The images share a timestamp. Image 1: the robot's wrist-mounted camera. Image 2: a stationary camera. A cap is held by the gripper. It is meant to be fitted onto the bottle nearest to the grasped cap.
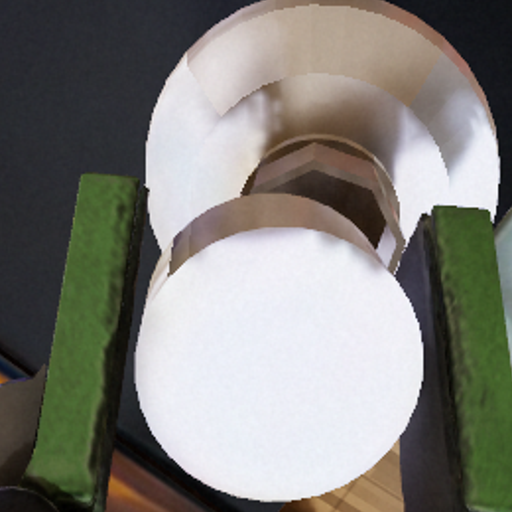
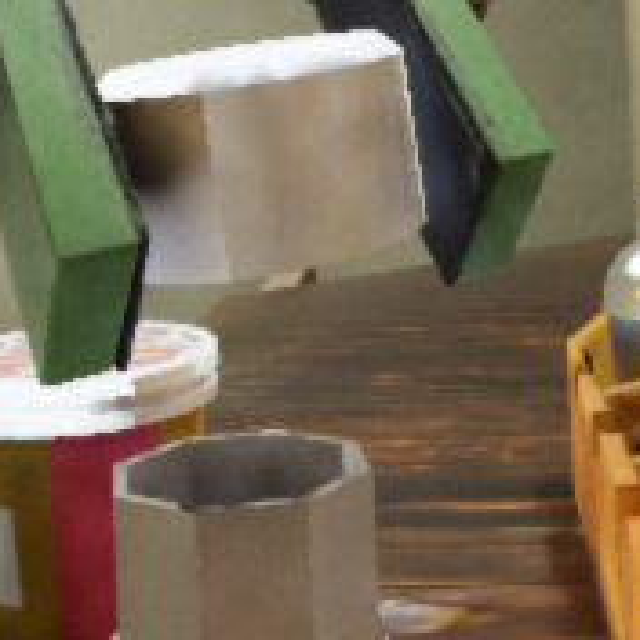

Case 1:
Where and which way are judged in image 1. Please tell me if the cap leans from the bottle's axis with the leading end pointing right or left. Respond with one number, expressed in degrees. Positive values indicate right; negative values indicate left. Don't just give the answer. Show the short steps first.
Leading end at (269, 313)
20 mm back along its center line: (281, 373)
If it were straight, that would be at (259, 375)
The difference has a component of 21.7 px right
At about 8.91 px/mm, that's 21.7 / 8.91 = 2.4 mm
Its back end leans asin(2.4 / 20) = 7° that way, so its leading end points left
Answer: -7
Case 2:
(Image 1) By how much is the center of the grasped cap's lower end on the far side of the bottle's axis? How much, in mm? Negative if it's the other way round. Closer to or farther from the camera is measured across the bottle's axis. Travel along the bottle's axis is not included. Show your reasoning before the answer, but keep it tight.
Image 1: leading end at (269, 313), bottle at (316, 247)
Image 2: leading end at (273, 241), bottle at (241, 466)
Let g be the gap along the axis, d the offset away from image 1's camera, and s the offset to the right in image 1
s ≈ -6.0 mm
In image 1 it looks 8.9 mm out along the axis: 0.27 g + 0.96 d + 0.08 s = 8.9
In image 2 it looks 22.7 mm out along the axis: 0.96 g + 0.27 d - 0.09 s = 22.7
Solving: g = 22.1 mm, d = 3.6 mm
Answer: 3.6
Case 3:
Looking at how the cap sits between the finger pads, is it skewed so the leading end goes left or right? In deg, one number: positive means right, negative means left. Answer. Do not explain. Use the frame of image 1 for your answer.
0
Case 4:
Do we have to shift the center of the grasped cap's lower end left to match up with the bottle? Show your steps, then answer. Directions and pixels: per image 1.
Leading end at (269, 313), bottle at (316, 247)
Gap along the axis ≈ 22.1 mm
Pushed straight on, it lands at (277, 265)
Its miss has a component of 38.0 px left
Scale that way ≈ 6.34 px/mm
Offset = 38.0 / 6.34 = 6.0 mm
Answer: no
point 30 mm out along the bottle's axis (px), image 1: (315, 313)
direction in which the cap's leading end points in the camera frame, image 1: [-0.05, -0.18, 0.98]
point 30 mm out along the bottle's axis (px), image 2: (227, 174)
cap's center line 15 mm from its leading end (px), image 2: (252, 103)
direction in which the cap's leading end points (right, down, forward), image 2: [0.15, 0.99, 0.08]
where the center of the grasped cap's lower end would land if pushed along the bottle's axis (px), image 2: (283, 448)
